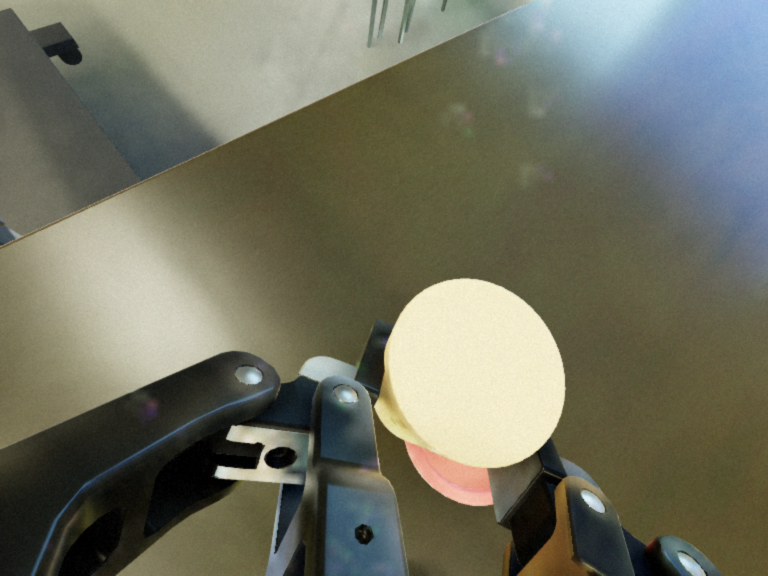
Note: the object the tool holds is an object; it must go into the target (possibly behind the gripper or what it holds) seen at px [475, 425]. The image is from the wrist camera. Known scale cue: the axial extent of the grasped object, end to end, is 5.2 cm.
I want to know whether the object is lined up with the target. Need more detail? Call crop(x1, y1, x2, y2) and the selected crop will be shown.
crop(170, 146, 600, 576)
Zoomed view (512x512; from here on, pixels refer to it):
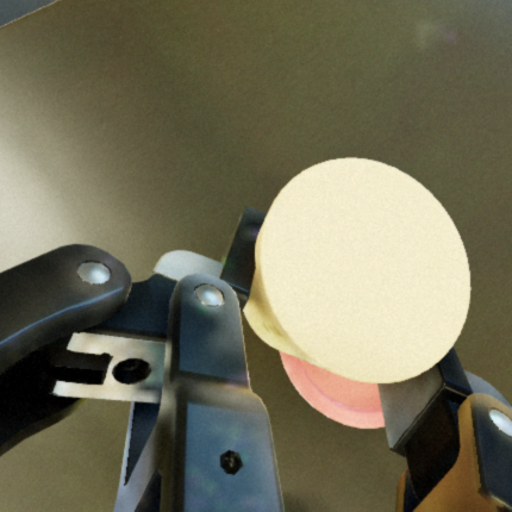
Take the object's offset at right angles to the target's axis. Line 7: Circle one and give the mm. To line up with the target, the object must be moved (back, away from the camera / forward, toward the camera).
Back, away from the camera, 21.2 mm
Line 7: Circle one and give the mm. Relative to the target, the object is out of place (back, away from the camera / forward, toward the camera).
Forward, toward the camera, 21.2 mm
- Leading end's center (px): (297, 290)
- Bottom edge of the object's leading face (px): (305, 354)
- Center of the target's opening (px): (364, 332)
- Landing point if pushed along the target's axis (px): (295, 290)
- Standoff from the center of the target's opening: 3.1 mm
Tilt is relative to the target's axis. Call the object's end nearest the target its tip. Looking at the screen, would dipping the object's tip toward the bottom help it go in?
No
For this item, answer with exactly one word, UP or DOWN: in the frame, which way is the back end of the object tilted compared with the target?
UP
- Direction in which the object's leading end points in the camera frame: [-0.19, 0.38, 0.91]
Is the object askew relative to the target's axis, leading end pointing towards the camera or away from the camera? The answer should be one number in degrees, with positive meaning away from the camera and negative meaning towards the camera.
-2.0
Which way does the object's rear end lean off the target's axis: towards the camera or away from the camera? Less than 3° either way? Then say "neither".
neither
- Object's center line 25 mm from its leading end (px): (324, 278)
